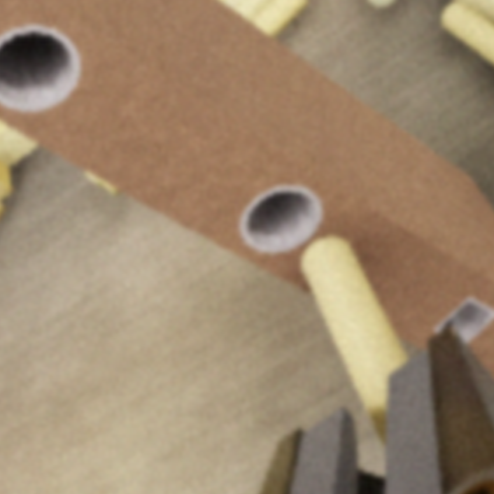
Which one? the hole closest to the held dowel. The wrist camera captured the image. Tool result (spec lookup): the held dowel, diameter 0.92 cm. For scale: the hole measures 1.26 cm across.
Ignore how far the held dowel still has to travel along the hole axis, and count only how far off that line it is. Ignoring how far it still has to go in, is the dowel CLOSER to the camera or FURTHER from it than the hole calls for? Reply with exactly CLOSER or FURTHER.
FURTHER
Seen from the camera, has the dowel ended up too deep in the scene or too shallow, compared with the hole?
Too deep
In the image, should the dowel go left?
Yes
